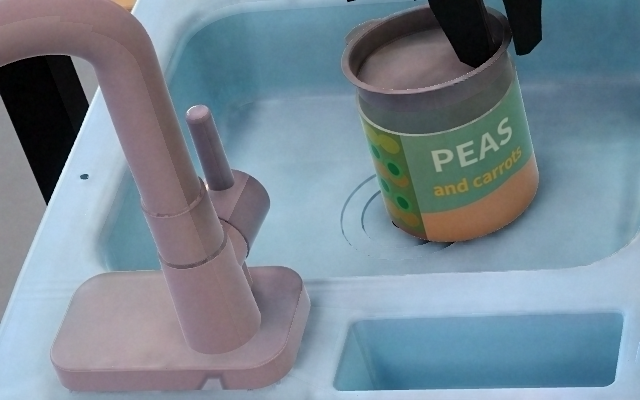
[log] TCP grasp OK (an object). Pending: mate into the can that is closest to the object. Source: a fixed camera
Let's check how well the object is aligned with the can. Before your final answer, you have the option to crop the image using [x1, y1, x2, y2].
[310, 0, 600, 290]
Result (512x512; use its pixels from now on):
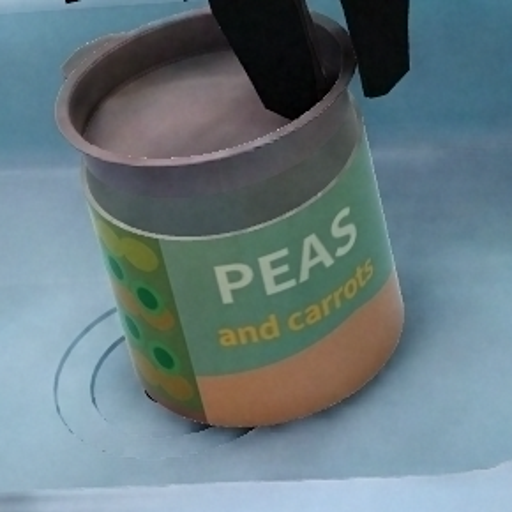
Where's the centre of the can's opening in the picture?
[221, 146]
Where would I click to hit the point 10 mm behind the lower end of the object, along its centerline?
[205, 83]
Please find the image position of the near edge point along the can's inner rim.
[242, 230]
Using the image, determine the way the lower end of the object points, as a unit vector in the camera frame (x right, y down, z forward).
[0.24, 0.81, 0.54]
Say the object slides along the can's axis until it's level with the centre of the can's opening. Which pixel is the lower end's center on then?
[221, 149]
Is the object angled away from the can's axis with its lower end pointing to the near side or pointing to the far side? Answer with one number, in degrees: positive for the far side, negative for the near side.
-7
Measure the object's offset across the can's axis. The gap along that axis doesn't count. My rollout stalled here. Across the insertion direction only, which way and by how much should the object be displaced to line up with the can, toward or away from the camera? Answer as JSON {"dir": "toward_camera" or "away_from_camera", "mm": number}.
{"dir": "away_from_camera", "mm": 1.0}
